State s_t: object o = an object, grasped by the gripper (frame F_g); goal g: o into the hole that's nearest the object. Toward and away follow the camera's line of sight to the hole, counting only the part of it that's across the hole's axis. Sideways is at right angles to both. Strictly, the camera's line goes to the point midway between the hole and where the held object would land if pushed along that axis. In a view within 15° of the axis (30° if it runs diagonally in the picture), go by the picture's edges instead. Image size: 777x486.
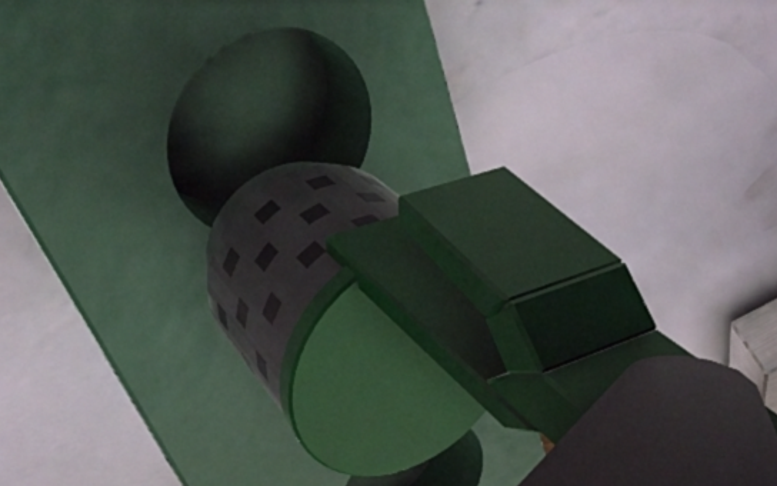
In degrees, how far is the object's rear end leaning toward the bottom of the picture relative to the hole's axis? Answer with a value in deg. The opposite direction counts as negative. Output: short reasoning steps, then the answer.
Leading end at [289, 245]
30 mm back along its center line: [425, 380]
If it were straight, that would be at [428, 377]
The difference has a component of 3.7 px toward the bottom of the picture
At about 10.87 px/mm, that's 3.7 / 10.87 = 0.3 mm
Its rear end leans asin(0.3 / 30) = 1° that way, so its leading end points toward the top of the picture
Answer: 1

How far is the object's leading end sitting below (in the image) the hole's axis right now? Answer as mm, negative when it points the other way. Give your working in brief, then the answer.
Leading end at [289, 245], hole at [274, 137]
Gap along the axis ≈ 10.7 mm
Pushed straight in, it lands at [251, 209]
Its miss has a component of 68.7 px toward the bottom of the picture
Scale that way ≈ 8.41 px/mm
Offset = 68.7 / 8.41 = 8.2 mm
Answer: 8.2
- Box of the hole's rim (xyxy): [166, 26, 371, 239]
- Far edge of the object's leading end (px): [344, 291]
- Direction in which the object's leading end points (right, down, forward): [-0.50, -0.44, 0.75]
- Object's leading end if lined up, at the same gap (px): [314, 169]
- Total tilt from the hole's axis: 1°
